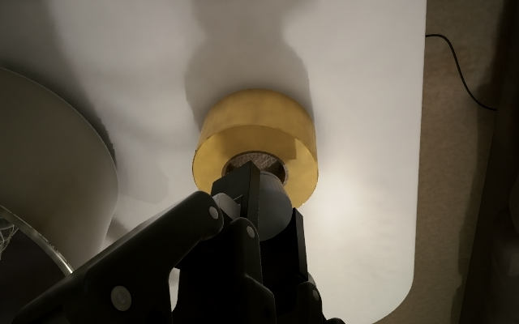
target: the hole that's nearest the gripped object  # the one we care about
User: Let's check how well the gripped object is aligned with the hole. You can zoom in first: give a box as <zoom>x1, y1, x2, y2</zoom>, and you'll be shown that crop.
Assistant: <zoom>180, 100, 330, 250</zoom>
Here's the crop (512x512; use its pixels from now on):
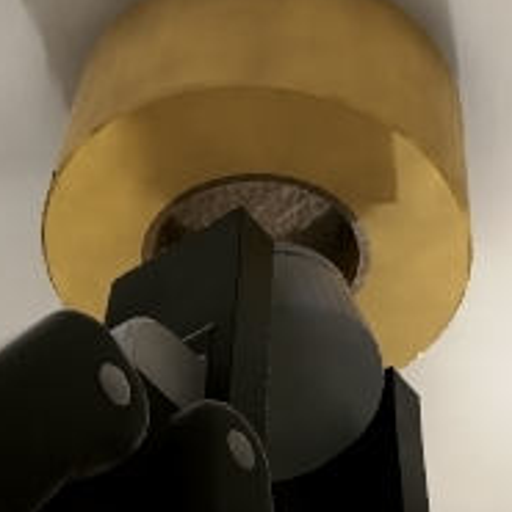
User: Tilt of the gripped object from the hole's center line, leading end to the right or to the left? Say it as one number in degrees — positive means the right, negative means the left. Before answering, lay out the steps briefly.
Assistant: Leading end at (250, 332)
10 mm back along its center line: (265, 372)
If it were straight, that would be at (244, 385)
The difference has a component of 18.8 px to the right
At about 7.72 px/mm, that's 18.8 / 7.72 = 2.4 mm
Its tail end leans asin(2.4 / 10) = 14° that way, so its leading end points to the left
Answer: -14
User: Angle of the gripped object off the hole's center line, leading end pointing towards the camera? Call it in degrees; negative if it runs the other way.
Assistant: -13
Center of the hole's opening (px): (255, 260)
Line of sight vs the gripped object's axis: 34°
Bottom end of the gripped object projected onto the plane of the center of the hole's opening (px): (258, 255)
